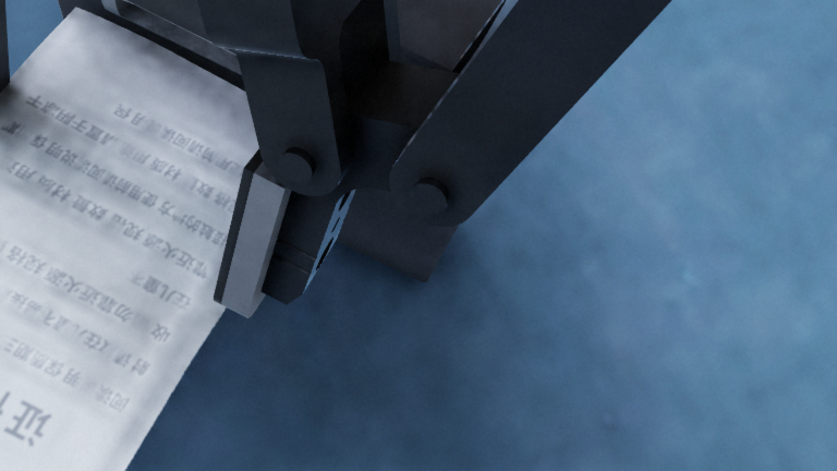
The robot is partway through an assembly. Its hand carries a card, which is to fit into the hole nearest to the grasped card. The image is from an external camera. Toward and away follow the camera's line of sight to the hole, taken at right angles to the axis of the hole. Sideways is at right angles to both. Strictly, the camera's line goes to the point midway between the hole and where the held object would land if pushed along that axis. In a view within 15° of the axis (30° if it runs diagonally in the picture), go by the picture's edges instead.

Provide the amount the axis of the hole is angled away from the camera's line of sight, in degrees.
60.6 degrees

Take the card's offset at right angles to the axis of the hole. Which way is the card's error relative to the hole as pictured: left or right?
Left

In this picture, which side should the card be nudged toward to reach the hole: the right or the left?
It should be nudged toward the right.

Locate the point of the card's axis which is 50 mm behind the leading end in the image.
(54, 276)

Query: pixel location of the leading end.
(200, 68)

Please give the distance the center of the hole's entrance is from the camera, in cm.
17.8 cm

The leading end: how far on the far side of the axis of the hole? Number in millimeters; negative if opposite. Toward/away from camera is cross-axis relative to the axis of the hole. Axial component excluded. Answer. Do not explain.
+5.9

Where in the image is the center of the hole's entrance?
(251, 70)

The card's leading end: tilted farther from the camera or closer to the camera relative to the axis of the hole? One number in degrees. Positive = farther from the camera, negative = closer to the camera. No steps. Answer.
-1.0

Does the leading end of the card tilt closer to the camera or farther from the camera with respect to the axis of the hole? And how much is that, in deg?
Closer, 1.0 degrees

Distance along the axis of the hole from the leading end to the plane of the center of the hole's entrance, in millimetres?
2.9 mm

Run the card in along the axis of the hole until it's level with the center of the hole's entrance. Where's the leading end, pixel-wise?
(207, 57)
